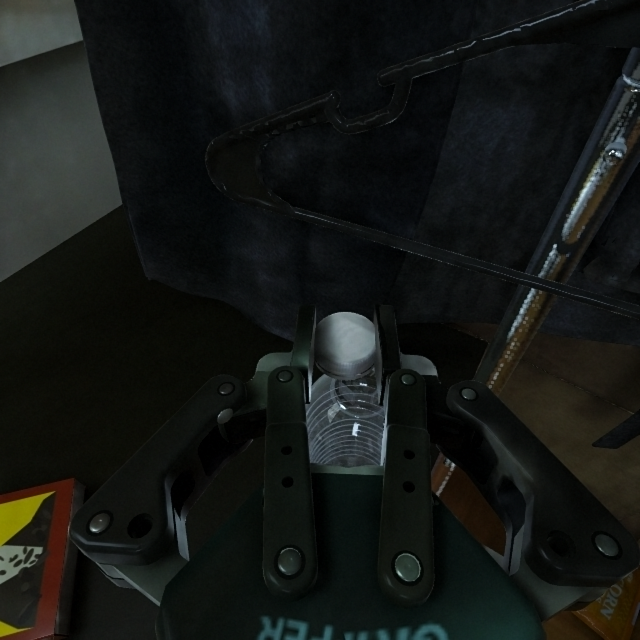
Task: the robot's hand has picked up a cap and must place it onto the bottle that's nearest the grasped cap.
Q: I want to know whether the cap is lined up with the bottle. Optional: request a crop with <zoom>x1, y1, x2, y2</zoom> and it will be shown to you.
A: <zoom>260, 300, 410, 450</zoom>
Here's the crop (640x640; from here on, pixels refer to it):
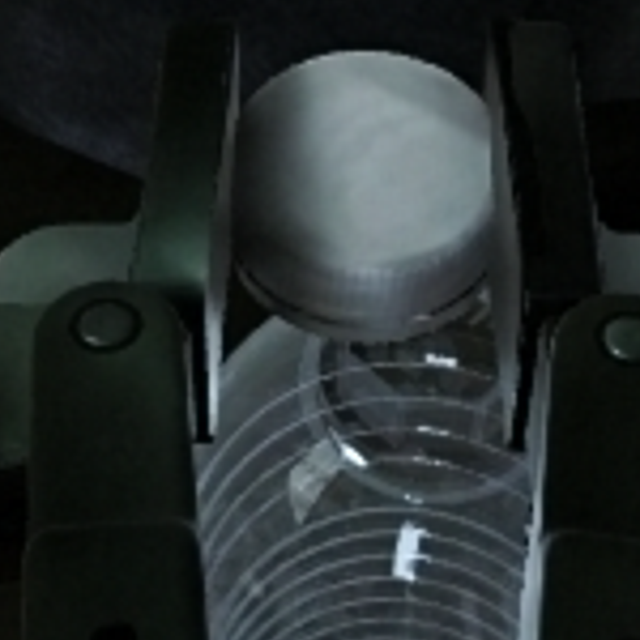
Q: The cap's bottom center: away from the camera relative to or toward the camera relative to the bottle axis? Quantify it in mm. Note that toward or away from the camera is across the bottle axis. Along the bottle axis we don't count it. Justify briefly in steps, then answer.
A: Bottom at (364, 224), bottle at (437, 320)
Gap along the axis ≈ 12.7 mm
Pushed straight on, it lands at (362, 293)
Its miss has a component of 21.4 px away from the camera
Scale that way ≈ 7.92 px/mm
Offset = 21.4 / 7.92 = 2.7 mm
Answer: Away, 2.7 mm
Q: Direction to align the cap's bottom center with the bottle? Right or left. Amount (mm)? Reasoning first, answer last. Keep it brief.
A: Bottom at (364, 224), bottle at (437, 320)
Gap along the axis ≈ 12.7 mm
Pushed straight on, it lands at (362, 293)
Its miss has a component of 77.1 px left
Scale that way ≈ 9.42 px/mm
Offset = 77.1 / 9.42 = 8.2 mm
Answer: Right, 8.2 mm
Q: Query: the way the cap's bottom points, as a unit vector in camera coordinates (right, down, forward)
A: [0.03, 0.64, 0.76]
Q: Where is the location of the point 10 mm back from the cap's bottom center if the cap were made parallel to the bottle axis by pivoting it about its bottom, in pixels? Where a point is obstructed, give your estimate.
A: (366, 164)
